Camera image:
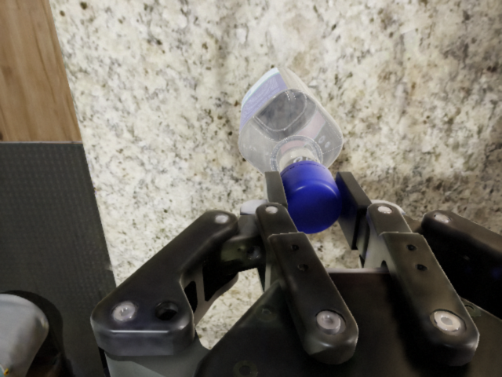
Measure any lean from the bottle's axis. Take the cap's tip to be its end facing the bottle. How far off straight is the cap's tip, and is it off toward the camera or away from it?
2.6°, toward the camera

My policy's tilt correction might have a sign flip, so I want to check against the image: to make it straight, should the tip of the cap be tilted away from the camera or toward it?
The tip should be tilted away from the camera.

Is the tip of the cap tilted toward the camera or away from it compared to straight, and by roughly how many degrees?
Toward the camera, 2.6°

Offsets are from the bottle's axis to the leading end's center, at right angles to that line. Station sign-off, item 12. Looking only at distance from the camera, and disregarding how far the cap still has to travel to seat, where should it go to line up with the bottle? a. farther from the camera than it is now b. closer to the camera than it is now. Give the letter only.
a

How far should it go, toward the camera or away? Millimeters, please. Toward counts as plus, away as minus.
-1.7 mm

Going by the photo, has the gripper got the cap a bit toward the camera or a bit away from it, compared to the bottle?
A bit toward the camera, 1.7 mm.
